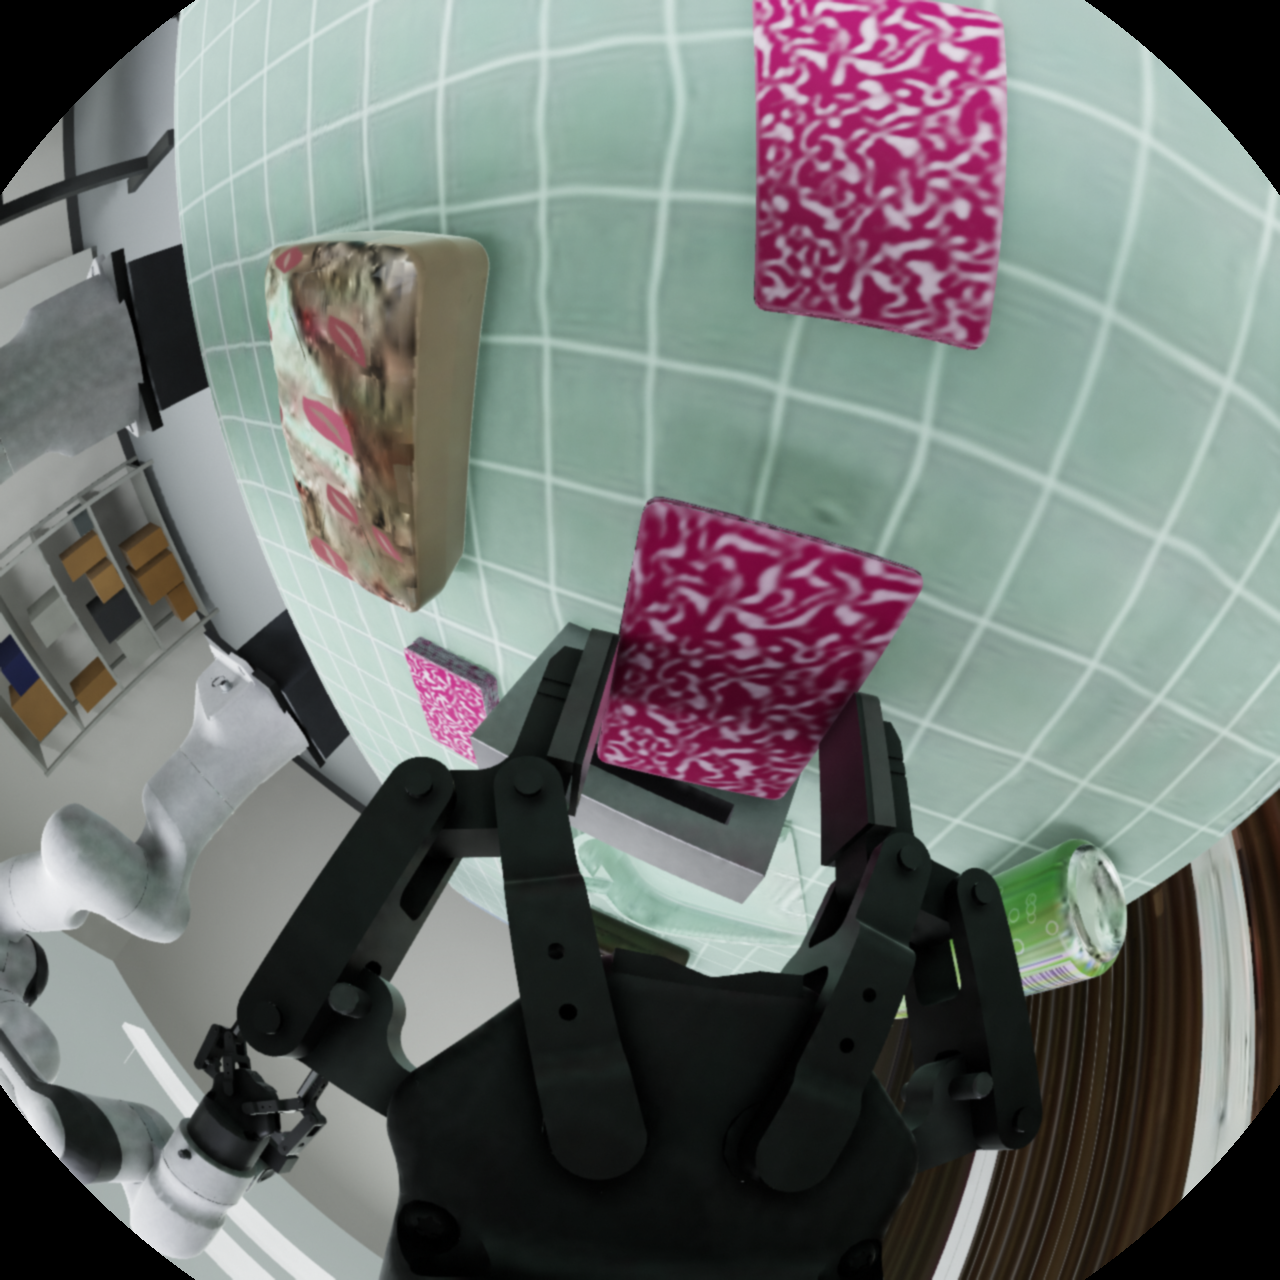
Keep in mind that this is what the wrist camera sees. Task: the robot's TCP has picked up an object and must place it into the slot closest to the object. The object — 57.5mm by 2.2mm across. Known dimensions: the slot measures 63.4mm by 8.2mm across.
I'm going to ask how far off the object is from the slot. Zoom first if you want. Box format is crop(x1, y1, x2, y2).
crop(490, 360, 1060, 930)
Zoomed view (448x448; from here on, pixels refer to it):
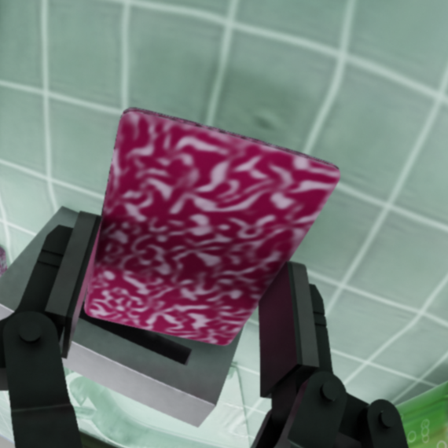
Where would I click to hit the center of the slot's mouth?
(119, 327)
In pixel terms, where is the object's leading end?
(155, 330)
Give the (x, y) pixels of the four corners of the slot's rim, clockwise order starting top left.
(58, 289), (193, 349), (186, 365), (48, 302)
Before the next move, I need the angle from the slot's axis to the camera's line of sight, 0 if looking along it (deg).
31
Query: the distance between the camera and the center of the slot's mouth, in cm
17.6 cm
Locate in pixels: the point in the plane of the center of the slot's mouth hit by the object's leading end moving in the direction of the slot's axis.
(150, 346)
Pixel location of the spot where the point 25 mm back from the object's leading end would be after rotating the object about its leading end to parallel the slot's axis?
(167, 293)
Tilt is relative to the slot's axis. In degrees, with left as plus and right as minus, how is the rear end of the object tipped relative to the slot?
-4°
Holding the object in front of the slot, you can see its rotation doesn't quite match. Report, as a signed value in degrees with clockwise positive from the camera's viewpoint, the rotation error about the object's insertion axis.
-15 degrees
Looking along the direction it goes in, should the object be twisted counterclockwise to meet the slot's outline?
No.
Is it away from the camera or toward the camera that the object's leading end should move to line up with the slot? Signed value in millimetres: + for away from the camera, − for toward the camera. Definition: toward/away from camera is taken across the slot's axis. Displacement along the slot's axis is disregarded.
5.6
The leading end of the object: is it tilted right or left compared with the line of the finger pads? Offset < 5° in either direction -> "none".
none
